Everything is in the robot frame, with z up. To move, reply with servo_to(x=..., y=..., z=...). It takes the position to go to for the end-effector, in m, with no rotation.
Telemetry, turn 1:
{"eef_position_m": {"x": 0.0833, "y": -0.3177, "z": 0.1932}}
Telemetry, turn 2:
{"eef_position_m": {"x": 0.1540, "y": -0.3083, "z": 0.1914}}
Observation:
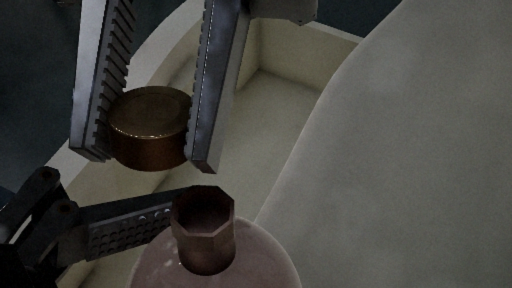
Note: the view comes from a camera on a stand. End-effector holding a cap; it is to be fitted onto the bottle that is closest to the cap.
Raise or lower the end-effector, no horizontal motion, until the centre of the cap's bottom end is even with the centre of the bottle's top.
servo_to(x=0.1540, y=-0.3083, z=0.1660)
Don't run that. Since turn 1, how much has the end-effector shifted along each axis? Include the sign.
{"x": 0.0707, "y": 0.0094, "z": -0.0018}
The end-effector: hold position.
servo_to(x=0.1540, y=-0.3083, z=0.1914)
